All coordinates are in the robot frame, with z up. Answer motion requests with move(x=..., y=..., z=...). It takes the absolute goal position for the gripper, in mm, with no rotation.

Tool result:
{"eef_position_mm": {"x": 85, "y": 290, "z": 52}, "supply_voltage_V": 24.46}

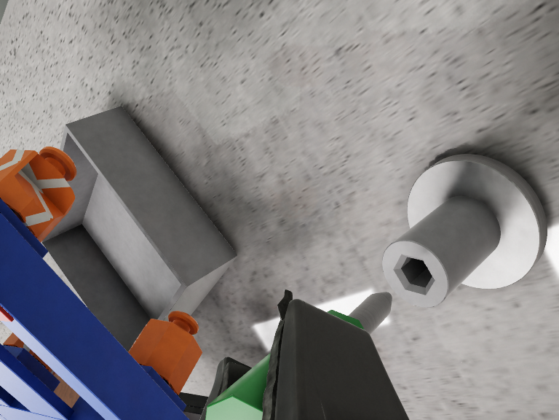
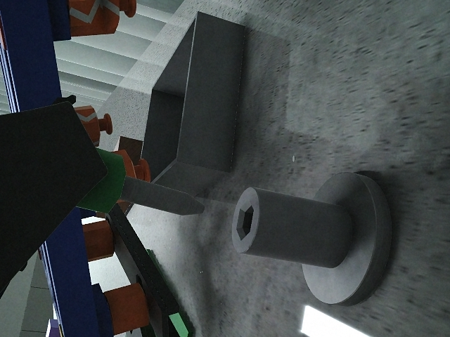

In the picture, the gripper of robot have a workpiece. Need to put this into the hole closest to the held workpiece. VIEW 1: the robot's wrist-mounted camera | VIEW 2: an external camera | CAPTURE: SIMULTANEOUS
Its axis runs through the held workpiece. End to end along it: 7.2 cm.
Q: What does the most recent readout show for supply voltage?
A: 24.46 V
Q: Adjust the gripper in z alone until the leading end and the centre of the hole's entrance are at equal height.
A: move(x=85, y=290, z=37)
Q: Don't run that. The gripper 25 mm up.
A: move(x=85, y=290, z=77)
